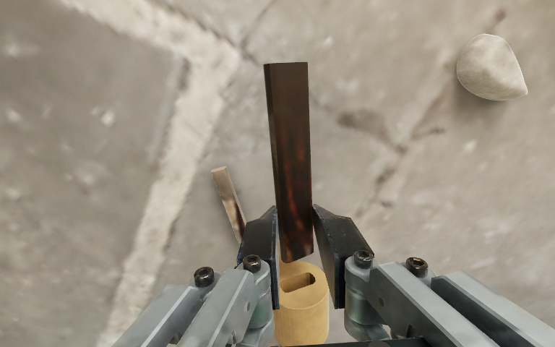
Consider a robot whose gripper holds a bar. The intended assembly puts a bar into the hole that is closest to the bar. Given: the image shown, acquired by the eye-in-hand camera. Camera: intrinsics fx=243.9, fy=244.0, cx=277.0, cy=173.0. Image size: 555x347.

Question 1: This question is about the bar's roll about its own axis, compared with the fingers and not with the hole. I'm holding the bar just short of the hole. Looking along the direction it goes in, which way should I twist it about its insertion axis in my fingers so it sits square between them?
Clockwise
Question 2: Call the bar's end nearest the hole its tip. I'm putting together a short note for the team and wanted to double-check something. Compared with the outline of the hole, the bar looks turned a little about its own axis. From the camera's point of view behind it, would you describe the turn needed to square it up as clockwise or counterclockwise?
Clockwise
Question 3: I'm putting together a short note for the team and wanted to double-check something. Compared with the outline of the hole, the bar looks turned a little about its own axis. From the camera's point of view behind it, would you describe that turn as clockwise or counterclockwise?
Counterclockwise
